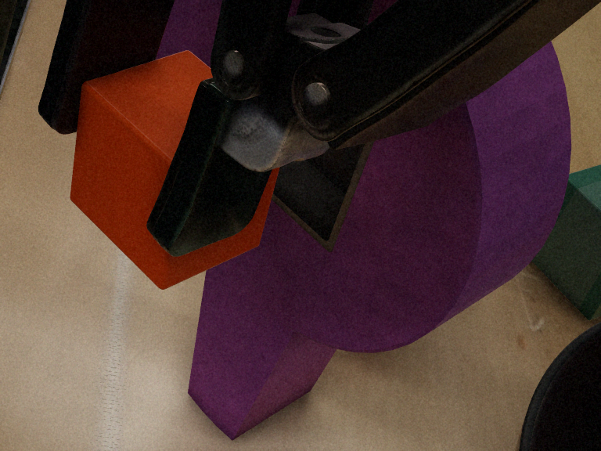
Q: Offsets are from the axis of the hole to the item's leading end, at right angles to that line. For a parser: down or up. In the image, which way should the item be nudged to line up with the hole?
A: down
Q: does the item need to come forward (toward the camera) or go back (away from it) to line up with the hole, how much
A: back, 8 mm
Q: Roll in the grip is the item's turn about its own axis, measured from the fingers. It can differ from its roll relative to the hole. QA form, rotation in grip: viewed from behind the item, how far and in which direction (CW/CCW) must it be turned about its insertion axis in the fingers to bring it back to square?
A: 3° CW
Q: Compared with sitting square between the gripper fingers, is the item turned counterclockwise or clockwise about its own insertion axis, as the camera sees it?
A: Counterclockwise
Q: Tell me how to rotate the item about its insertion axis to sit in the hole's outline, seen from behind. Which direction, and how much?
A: Clockwise, 3 degrees
